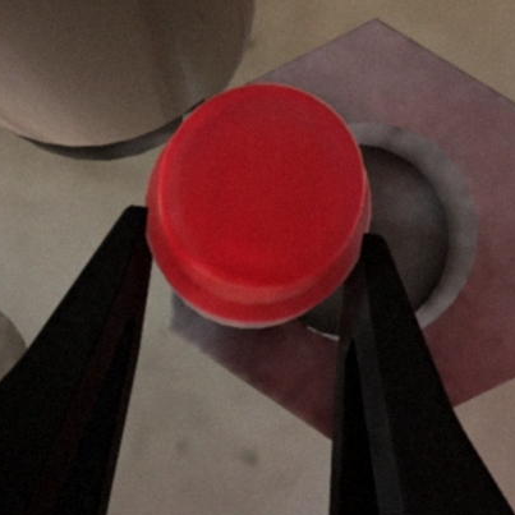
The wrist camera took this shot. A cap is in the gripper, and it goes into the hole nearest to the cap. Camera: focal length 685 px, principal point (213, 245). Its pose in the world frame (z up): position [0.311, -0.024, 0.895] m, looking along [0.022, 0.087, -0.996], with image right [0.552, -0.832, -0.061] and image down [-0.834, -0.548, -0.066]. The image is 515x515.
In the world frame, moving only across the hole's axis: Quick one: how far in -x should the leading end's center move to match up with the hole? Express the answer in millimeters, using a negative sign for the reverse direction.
-11.1
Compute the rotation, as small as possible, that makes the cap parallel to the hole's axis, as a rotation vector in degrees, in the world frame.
[2, -6, 0]
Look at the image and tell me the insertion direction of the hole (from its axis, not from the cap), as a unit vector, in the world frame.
[0.00, 0.00, -1.00]
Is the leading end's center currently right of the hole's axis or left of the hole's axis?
left
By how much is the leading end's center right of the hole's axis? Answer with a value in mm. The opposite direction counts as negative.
-20.6
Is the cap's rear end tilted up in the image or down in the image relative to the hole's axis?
up
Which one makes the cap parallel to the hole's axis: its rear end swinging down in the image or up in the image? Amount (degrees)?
down, 6°
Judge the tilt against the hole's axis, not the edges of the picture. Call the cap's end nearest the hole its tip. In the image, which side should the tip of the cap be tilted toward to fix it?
Right
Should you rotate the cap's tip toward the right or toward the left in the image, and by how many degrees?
Toward the right, 2°
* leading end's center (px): (252, 226)
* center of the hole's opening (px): (366, 232)
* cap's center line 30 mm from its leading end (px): (259, 181)
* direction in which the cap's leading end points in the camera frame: [0.03, 0.17, 0.99]
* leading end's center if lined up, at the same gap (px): (374, 227)
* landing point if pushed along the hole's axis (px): (252, 231)
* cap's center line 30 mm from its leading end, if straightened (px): (251, 204)
